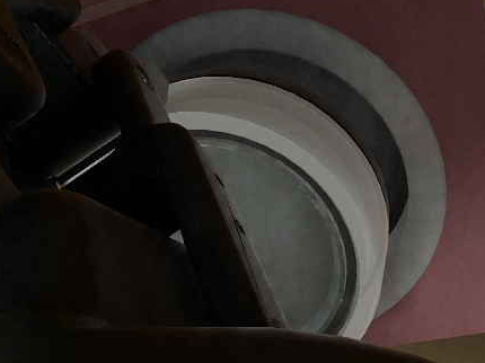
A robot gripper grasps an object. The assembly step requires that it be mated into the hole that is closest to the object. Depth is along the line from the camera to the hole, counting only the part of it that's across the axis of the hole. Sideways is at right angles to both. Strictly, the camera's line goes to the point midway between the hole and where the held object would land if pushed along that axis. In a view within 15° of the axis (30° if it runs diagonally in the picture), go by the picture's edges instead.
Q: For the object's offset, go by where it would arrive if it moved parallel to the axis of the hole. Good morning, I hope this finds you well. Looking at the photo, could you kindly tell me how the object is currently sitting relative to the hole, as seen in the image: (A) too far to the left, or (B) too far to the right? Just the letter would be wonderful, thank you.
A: A

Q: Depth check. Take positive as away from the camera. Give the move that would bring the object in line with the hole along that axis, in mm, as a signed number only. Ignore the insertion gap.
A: -3.4
